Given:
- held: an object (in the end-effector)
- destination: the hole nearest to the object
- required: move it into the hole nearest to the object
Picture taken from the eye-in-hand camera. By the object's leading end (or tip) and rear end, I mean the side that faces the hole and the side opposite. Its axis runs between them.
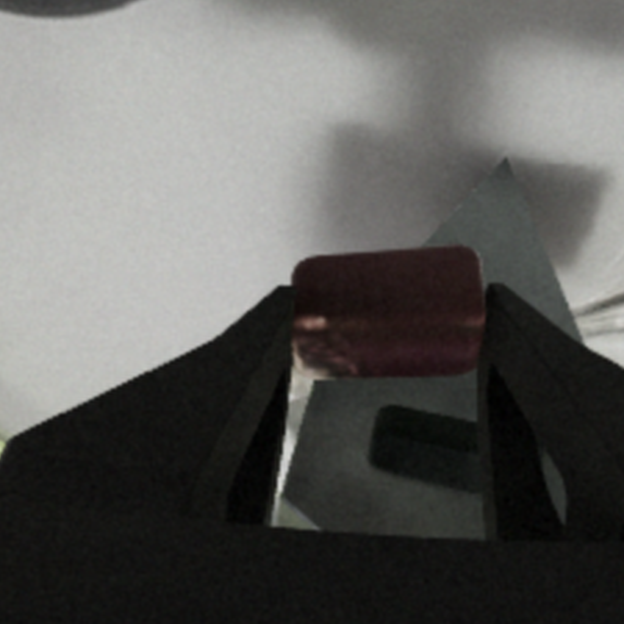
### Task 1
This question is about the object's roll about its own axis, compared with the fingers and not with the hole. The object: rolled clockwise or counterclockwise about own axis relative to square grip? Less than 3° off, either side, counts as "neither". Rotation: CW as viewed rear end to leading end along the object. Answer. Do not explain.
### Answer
Counterclockwise

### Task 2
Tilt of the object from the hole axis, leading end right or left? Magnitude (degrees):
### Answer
8° right

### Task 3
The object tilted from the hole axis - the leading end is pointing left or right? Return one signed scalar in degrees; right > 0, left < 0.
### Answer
8

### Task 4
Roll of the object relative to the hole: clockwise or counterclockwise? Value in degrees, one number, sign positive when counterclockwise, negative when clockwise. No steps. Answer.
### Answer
13

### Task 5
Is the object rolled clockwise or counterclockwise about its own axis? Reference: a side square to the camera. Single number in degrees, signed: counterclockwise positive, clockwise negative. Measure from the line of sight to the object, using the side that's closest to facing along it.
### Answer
-6

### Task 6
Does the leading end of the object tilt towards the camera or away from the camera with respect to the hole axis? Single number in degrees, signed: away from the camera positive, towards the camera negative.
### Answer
10

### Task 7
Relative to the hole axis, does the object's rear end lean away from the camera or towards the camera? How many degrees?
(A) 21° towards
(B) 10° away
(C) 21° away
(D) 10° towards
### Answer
D

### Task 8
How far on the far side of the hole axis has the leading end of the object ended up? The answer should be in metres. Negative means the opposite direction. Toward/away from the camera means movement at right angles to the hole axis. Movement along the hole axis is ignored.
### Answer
0.0043

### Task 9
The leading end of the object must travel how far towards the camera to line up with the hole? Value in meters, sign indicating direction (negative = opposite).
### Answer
0.0043

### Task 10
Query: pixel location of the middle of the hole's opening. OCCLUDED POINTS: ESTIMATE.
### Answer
(457,453)

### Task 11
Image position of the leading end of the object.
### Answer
(385,346)

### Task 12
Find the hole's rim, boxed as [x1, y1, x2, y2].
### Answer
[362, 399, 545, 507]

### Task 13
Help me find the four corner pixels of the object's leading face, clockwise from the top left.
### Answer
(300,315), (470,306), (476,377), (298,386)

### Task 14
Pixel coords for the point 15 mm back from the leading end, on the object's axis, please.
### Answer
(379,306)

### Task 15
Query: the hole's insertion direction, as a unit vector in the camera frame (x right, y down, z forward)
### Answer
[-0.15, 0.70, 0.70]

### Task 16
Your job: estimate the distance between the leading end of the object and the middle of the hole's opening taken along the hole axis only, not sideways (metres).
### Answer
0.0224

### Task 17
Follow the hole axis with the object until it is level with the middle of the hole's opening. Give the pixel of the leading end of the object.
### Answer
(372,409)

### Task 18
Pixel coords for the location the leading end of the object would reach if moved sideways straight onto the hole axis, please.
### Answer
(480,395)
